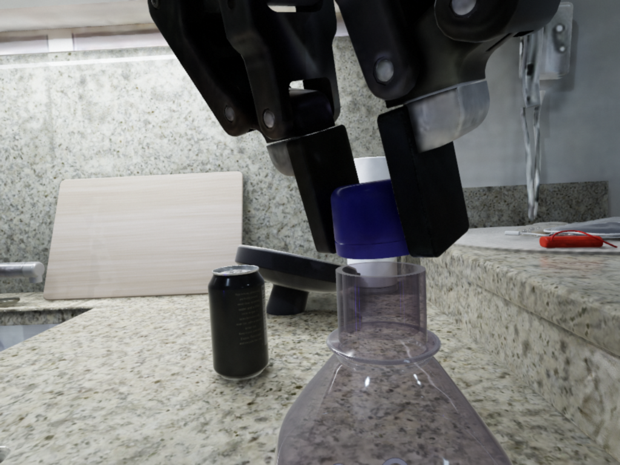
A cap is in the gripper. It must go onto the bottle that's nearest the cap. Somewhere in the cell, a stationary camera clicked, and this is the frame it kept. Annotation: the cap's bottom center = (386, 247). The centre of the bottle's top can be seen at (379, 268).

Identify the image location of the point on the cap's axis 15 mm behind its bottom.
(380, 197)
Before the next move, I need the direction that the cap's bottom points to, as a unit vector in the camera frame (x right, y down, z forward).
[0.15, 0.98, 0.12]
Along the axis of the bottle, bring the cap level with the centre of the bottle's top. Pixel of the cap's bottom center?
(387, 265)
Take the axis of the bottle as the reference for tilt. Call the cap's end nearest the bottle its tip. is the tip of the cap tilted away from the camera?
yes
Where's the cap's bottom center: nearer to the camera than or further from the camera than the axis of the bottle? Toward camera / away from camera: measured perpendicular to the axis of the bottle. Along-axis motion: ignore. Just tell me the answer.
further
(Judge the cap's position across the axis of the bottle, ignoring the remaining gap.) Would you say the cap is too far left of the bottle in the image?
No
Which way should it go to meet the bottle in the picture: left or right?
Left
